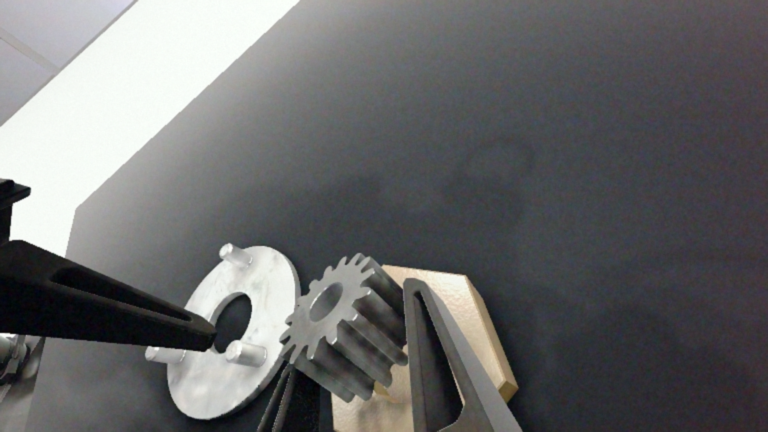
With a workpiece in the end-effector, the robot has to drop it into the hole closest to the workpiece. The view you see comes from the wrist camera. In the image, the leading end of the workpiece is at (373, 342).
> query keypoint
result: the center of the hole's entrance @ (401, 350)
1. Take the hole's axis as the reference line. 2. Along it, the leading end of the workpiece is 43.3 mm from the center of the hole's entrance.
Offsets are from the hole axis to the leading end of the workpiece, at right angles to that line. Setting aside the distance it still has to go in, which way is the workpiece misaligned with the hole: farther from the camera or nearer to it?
Nearer
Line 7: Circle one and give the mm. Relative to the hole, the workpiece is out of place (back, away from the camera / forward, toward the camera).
Forward, toward the camera, 9 mm
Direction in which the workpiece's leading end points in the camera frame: [0.61, 0.69, 0.39]
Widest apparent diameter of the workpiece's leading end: 123 px
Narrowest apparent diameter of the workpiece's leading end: 71 px
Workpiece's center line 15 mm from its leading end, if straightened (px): (351, 333)
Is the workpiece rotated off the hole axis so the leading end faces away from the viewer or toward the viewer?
Toward
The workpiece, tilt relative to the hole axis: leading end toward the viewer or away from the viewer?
Toward
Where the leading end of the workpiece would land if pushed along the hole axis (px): (417, 360)
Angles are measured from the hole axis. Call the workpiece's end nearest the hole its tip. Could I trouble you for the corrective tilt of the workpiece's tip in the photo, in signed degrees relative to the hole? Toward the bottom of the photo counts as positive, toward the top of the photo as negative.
-14°
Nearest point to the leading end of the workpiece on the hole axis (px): (354, 330)
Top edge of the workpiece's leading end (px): (401, 293)
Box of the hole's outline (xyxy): [361, 304, 445, 403]
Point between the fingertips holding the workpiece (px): (355, 319)
